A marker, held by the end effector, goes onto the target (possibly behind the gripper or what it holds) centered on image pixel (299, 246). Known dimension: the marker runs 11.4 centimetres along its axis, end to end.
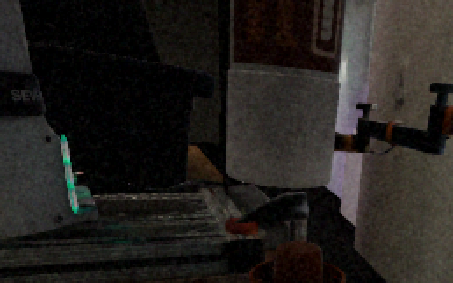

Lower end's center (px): [279, 177]
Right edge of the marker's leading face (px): [330, 181]
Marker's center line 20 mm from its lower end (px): [286, 49]
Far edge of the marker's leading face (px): [280, 169]
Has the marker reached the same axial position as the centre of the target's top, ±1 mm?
No
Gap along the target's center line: 13 mm
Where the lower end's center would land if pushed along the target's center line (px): [277, 248]
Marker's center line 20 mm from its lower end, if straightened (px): [282, 49]
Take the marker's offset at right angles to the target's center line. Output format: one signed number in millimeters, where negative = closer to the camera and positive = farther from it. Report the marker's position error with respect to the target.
-2
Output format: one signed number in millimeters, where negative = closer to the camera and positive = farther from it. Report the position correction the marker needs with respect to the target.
2
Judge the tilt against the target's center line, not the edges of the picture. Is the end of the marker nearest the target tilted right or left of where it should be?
left
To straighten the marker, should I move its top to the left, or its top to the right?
Top to the left
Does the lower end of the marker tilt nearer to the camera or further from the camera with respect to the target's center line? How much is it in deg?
Further, 1°
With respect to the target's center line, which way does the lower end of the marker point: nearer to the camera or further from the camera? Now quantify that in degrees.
Further, 1°
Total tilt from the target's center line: 2°
